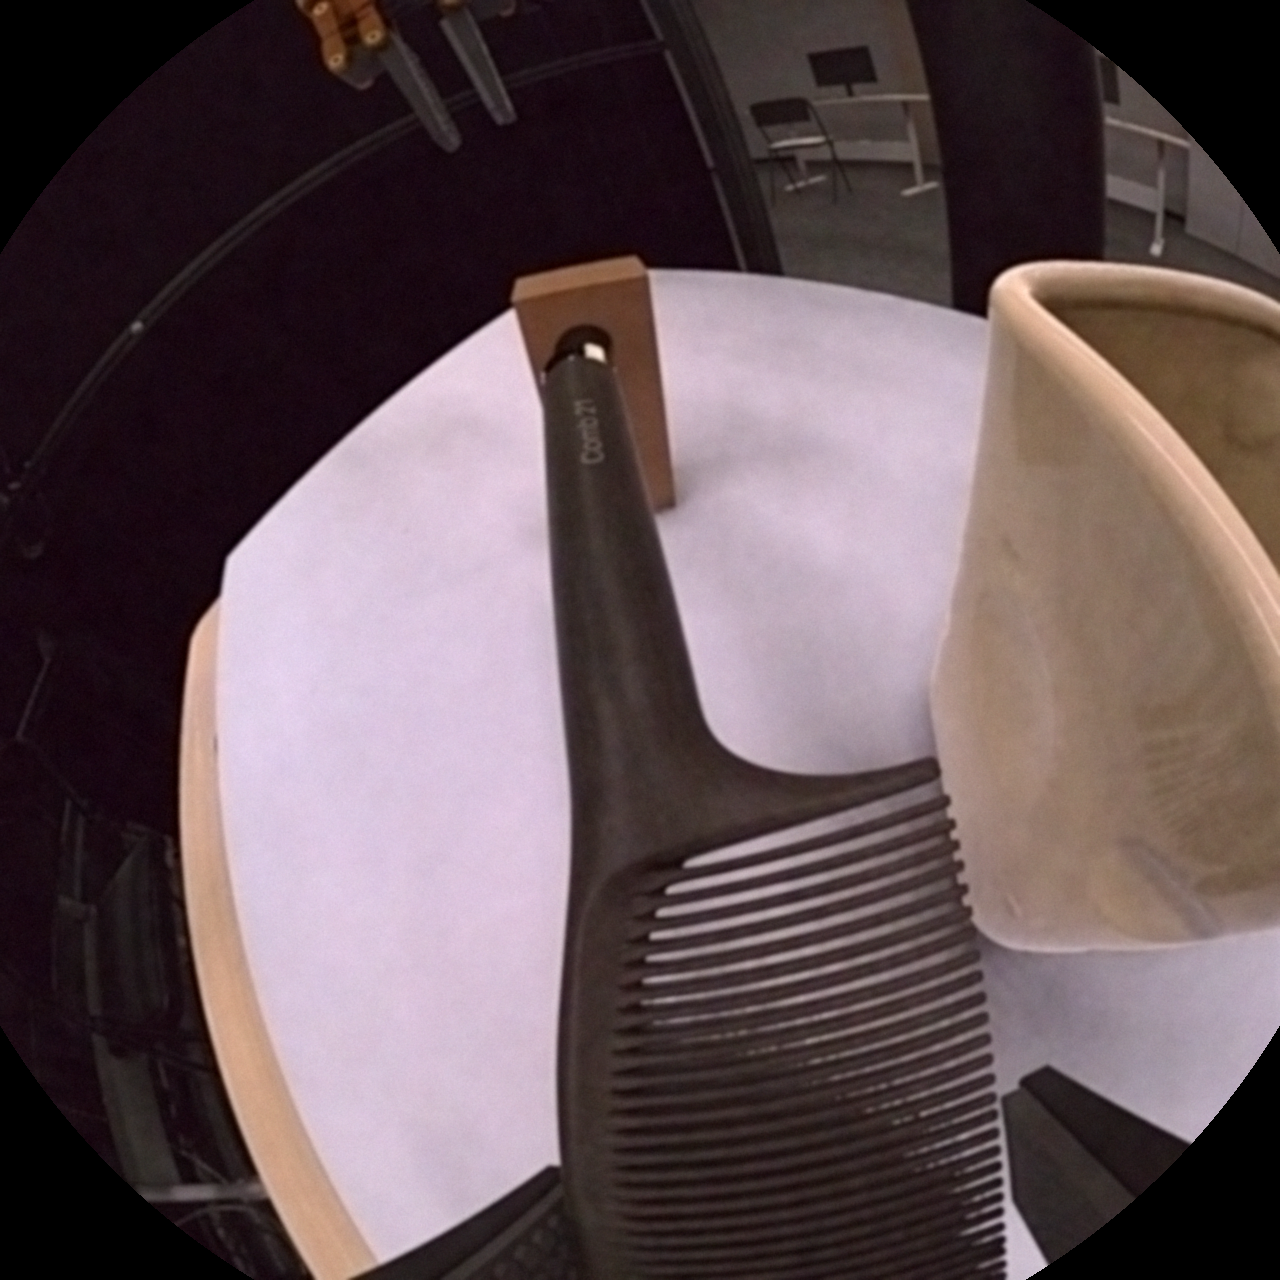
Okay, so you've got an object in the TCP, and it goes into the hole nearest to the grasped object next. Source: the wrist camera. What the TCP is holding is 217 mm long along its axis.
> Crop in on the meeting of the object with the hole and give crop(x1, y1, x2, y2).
crop(410, 230, 780, 600)
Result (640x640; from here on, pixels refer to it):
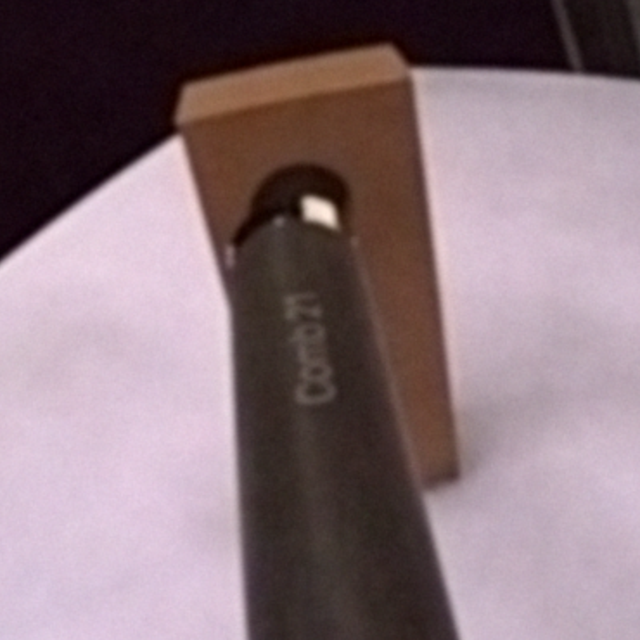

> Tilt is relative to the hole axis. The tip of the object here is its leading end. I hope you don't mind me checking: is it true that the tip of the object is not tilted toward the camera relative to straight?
No

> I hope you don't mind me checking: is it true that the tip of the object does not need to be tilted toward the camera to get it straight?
Yes

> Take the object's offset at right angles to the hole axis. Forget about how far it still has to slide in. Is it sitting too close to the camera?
Yes

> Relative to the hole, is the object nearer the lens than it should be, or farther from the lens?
Nearer

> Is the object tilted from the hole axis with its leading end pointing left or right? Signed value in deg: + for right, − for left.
0

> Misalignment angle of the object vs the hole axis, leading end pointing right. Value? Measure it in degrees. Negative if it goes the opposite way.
0
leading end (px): (291, 247)
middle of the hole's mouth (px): (301, 210)
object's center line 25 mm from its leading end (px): (304, 338)
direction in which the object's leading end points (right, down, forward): [-0.16, -0.84, 0.52]
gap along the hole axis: 34 mm
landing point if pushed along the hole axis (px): (282, 177)
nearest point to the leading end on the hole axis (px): (314, 286)
